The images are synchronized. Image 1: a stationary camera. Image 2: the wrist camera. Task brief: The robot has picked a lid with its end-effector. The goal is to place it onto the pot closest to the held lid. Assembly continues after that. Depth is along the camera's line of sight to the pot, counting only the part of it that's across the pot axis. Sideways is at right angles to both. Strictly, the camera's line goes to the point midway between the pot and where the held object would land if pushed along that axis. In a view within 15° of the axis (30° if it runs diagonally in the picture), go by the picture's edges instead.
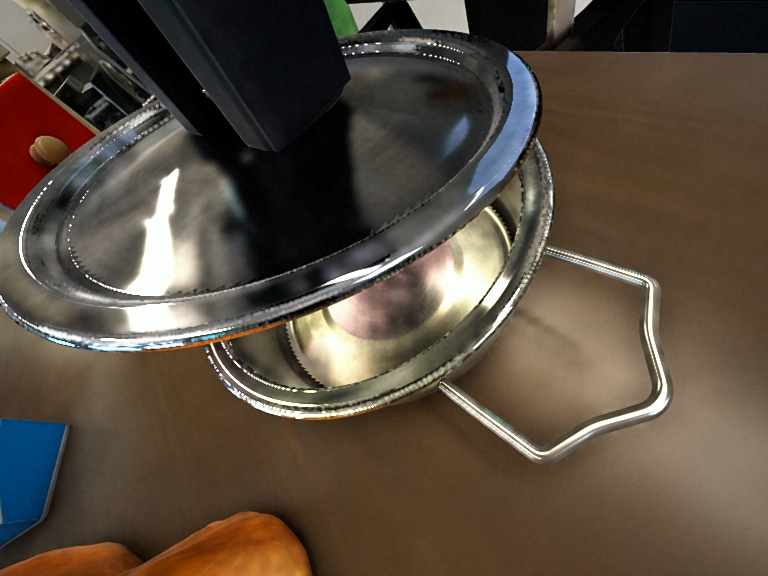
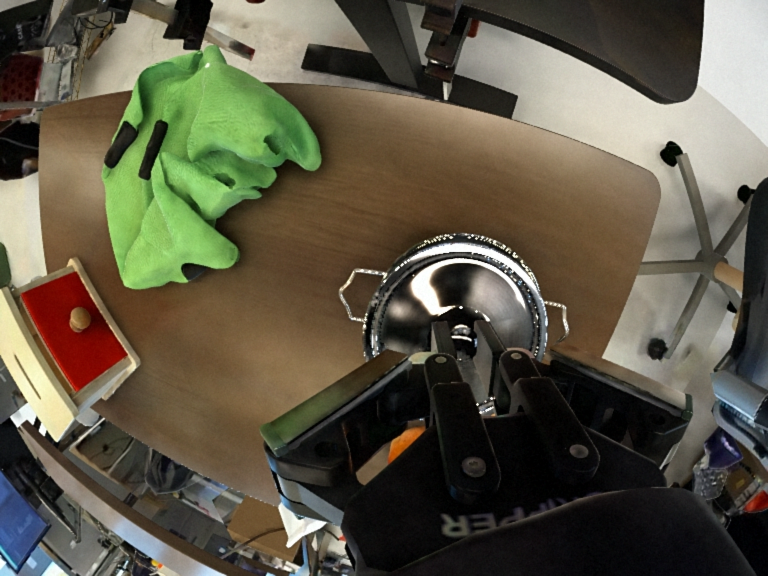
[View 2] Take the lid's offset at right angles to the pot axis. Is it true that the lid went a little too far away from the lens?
No

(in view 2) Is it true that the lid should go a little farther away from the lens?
Yes

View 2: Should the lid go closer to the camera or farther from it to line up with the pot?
Farther

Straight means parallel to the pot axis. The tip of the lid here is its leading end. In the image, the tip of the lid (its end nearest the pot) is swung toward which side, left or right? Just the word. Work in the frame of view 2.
left

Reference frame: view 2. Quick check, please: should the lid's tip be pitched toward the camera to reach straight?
Yes

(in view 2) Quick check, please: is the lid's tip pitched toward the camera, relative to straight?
No

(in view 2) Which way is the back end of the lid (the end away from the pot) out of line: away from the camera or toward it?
Toward it

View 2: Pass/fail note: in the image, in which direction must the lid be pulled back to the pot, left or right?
Right
